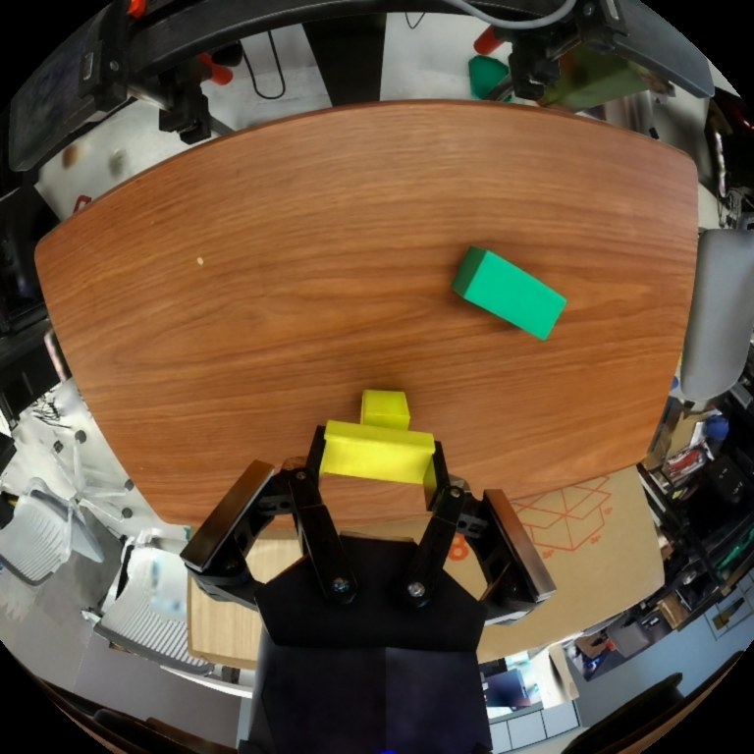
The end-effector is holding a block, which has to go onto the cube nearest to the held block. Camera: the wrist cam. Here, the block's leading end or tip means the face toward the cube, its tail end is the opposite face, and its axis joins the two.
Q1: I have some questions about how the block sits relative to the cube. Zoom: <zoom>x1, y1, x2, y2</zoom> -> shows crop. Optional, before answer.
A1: <zoom>310, 350, 490, 530</zoom>
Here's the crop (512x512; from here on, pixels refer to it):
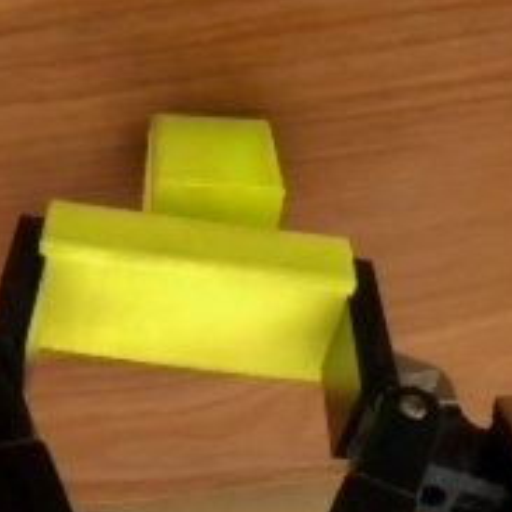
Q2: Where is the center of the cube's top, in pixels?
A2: [212, 239]
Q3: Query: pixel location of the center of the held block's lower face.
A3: [190, 270]
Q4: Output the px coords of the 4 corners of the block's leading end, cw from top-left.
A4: [50, 195], [349, 235], [316, 334], [42, 300]
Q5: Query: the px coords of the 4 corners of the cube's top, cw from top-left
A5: [149, 182], [286, 188], [268, 290], [142, 285]
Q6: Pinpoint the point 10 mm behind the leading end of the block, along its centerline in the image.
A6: [189, 303]
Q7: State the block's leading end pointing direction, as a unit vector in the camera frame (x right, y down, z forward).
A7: [0.03, -0.48, 0.88]
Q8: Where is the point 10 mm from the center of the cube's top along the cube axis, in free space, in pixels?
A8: [214, 268]
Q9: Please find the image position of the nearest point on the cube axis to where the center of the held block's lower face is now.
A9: [215, 280]
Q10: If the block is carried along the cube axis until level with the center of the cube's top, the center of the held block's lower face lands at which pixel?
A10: [188, 229]
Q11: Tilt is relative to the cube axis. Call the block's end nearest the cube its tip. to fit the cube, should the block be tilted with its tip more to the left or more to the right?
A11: left
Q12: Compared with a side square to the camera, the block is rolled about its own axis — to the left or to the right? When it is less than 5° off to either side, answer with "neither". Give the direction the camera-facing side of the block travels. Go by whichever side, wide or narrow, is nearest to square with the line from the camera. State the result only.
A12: Right
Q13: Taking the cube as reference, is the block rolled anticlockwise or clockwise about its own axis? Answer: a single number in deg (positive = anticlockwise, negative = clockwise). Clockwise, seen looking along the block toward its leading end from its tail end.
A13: -3.7
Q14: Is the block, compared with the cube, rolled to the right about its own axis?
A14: Yes
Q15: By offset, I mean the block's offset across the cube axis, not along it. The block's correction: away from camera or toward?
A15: Away from the camera.
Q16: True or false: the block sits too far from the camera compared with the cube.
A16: False
